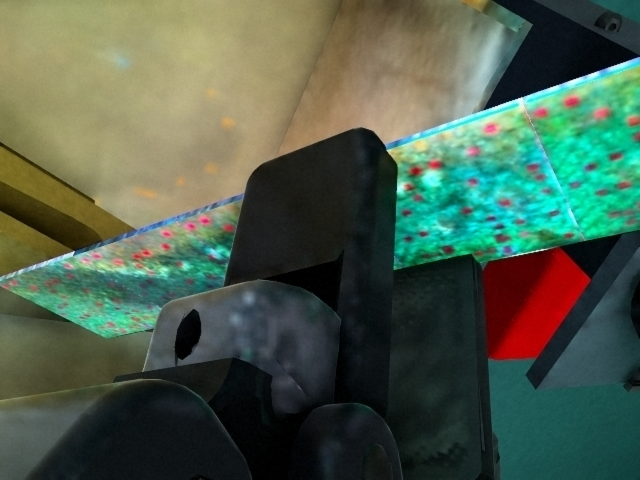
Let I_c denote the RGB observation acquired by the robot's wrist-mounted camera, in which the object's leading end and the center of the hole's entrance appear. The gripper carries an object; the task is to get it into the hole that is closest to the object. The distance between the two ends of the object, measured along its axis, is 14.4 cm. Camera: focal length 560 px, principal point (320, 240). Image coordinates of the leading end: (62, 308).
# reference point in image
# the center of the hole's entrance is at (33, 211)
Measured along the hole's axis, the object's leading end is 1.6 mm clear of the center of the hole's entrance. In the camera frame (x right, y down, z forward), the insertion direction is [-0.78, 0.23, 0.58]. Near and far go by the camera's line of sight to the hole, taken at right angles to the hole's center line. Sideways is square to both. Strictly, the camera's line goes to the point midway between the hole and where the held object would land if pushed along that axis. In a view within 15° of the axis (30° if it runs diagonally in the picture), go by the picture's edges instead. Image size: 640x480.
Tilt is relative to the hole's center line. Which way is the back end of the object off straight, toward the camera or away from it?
Away from the camera, by 4.5°.
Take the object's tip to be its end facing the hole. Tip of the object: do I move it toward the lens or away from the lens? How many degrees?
Away from the lens, 4.5°
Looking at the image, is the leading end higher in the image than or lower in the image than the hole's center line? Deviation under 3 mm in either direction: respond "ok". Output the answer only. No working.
lower
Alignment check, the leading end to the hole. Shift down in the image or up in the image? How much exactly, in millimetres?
23.9 mm up
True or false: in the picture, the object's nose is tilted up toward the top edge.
True
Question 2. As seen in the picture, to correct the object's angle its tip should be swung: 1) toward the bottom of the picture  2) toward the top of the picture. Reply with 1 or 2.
1
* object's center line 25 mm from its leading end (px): (131, 290)
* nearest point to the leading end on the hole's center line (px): (36, 209)
